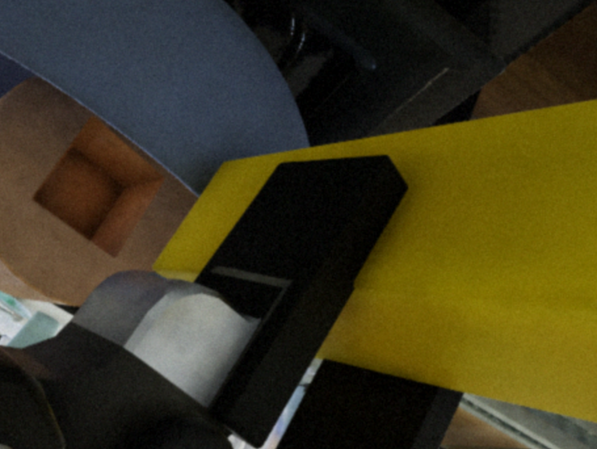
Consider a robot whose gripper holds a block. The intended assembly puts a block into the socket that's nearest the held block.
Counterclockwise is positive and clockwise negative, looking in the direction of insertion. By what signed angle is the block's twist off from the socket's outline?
-3°

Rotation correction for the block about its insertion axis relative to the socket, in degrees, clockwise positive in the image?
-3

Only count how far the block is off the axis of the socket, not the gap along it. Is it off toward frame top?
No

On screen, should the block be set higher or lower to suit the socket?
higher

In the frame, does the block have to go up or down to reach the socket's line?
It has to go up in the frame.

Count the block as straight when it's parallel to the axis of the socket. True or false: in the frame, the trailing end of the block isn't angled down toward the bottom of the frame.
False

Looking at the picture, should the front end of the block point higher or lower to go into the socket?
lower
